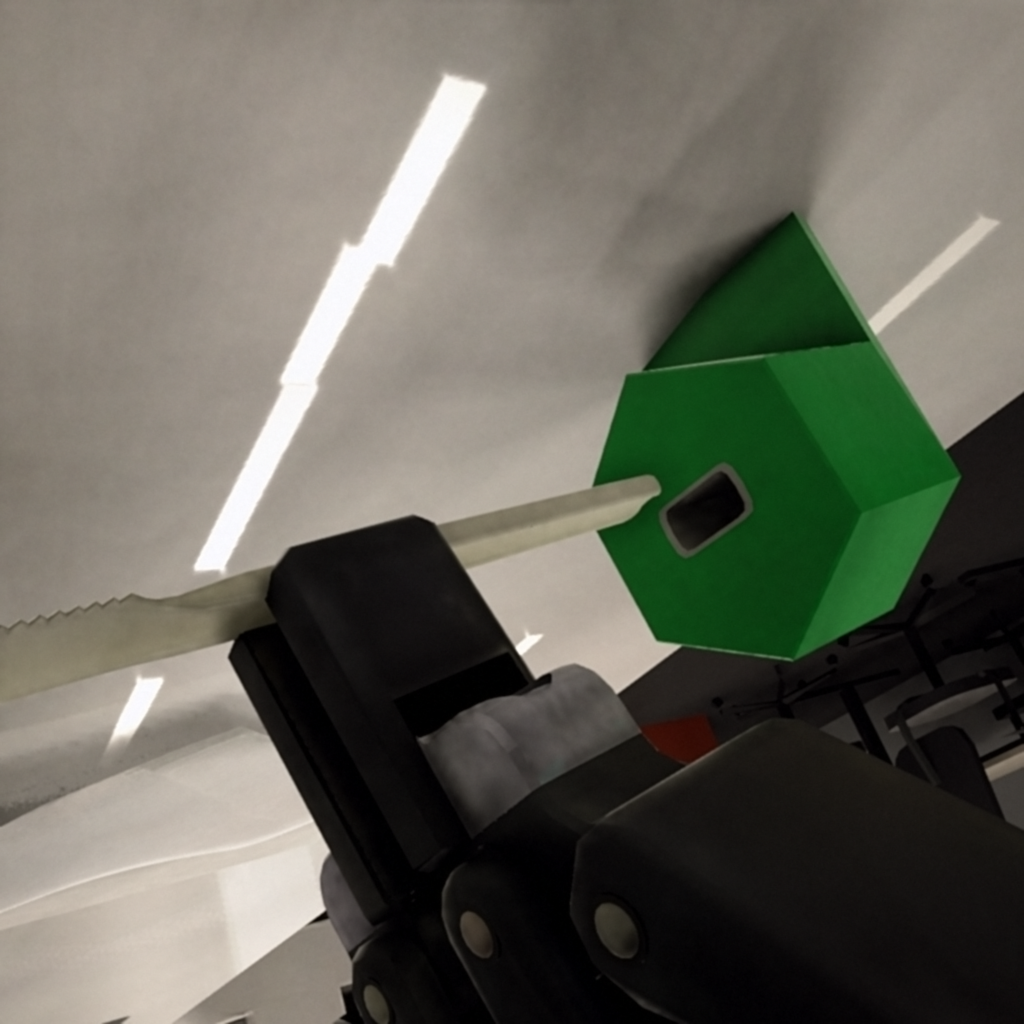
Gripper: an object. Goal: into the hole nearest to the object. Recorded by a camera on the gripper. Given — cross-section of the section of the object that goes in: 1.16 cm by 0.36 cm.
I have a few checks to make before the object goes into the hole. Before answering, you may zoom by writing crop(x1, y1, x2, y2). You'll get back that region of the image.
crop(440, 310, 830, 700)
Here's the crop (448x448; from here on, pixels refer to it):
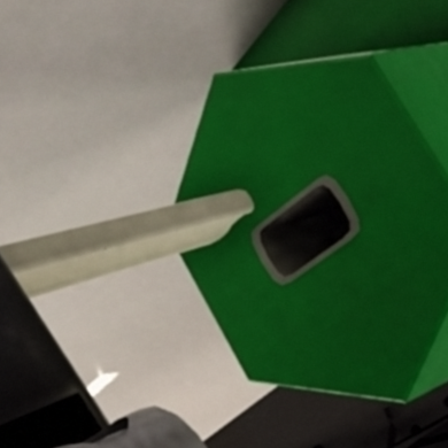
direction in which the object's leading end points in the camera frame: [0.71, -0.18, 0.68]
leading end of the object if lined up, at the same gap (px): [261, 244]
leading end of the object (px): [234, 214]
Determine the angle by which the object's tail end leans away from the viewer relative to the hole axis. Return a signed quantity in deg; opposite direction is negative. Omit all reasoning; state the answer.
-1
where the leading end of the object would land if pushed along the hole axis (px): [276, 202]
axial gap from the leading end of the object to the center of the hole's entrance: 9.7 mm
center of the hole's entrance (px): [303, 231]
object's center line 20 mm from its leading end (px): [139, 240]
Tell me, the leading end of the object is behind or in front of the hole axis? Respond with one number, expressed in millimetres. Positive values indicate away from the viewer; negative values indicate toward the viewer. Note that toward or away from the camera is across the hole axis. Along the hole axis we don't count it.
+3.2
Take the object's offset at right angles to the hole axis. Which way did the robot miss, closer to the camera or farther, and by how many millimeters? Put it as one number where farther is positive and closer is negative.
+3.2 mm
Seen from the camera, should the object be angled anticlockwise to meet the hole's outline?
No
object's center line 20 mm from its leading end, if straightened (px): [137, 240]
